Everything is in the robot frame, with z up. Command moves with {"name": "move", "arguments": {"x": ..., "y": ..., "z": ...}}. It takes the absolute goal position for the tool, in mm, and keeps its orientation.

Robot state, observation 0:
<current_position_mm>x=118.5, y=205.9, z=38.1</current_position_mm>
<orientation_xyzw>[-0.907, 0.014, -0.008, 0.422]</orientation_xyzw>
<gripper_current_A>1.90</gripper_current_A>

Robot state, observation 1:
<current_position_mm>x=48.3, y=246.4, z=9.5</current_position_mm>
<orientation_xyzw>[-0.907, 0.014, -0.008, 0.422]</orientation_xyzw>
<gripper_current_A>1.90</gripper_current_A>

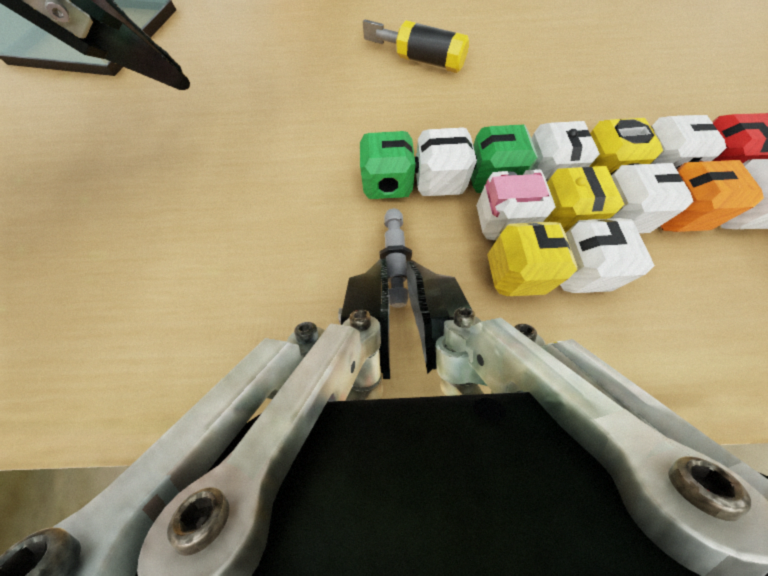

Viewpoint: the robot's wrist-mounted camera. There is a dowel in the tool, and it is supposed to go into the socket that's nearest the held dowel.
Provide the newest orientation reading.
[-0.907, 0.014, -0.008, 0.422]

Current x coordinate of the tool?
48.3
